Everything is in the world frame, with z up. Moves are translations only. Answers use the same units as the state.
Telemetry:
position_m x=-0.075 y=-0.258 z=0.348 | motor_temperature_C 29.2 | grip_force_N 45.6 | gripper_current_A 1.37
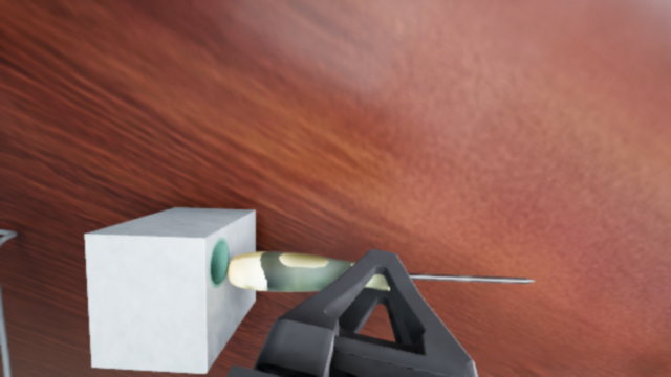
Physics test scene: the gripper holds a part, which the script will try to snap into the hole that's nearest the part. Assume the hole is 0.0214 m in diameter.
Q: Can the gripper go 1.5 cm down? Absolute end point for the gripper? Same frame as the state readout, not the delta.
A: x=-0.075 y=-0.258 z=0.333
